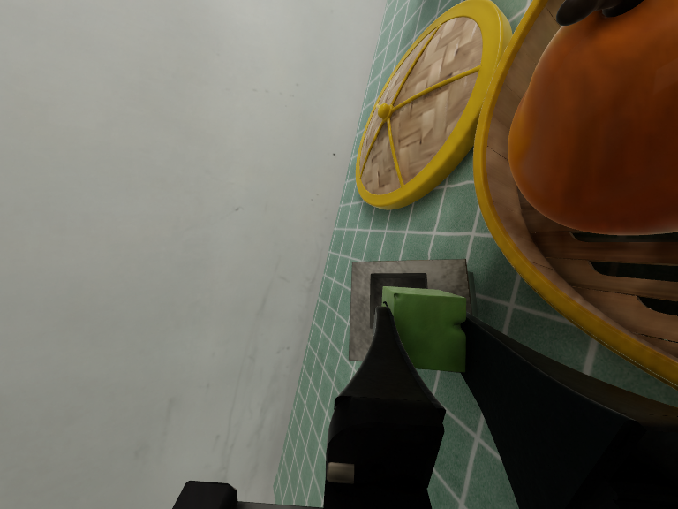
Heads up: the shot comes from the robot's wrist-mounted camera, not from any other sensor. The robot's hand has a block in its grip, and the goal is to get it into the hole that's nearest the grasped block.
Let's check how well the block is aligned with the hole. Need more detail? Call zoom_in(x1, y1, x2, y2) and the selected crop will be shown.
zoom_in(330, 240, 500, 410)
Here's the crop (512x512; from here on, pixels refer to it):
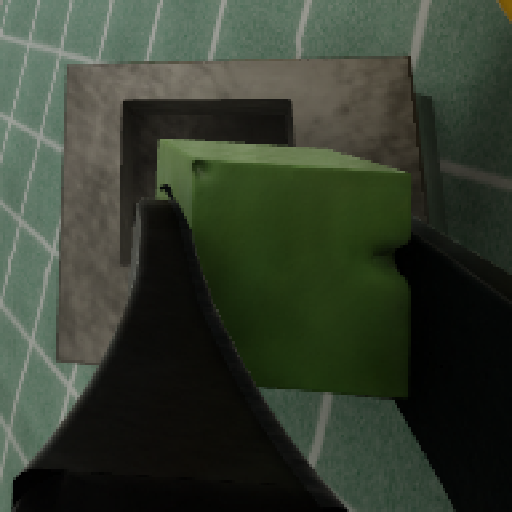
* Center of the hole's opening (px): [206, 183]
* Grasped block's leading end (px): [239, 229]
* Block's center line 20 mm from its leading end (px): [276, 257]
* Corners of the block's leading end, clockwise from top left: [157, 137], [328, 148], [322, 322], [148, 311]
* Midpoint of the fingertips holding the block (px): [262, 244]
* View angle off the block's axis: 21.3°
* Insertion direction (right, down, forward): [0.30, 0.28, 0.91]
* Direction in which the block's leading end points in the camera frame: [0.01, 0.05, 1.00]
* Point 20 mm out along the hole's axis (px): [201, 174]
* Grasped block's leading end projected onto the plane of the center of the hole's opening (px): [239, 230]
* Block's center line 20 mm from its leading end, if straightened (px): [239, 227]
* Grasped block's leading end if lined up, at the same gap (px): [204, 180]
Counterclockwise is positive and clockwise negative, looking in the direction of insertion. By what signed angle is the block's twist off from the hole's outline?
-2.6°
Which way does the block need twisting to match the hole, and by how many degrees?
Counterclockwise, 2.6°
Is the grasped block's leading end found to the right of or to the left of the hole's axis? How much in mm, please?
Right, 5.9 mm
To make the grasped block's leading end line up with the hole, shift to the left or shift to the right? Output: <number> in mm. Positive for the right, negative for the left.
-5.9
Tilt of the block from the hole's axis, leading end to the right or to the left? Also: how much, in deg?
Left, 16.2°
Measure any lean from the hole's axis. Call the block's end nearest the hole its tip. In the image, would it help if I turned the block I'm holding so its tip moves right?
Yes
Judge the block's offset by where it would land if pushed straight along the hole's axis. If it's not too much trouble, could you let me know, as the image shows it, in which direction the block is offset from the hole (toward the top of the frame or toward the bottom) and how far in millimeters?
Toward the bottom of the frame, 9.8 mm
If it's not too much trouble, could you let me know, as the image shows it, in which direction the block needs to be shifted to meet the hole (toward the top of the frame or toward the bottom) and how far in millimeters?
Toward the top of the frame, 9.8 mm
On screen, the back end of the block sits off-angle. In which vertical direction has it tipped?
Down
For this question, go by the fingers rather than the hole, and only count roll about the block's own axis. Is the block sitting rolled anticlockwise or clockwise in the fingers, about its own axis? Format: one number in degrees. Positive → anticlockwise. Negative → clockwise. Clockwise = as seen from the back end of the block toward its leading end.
-0.6
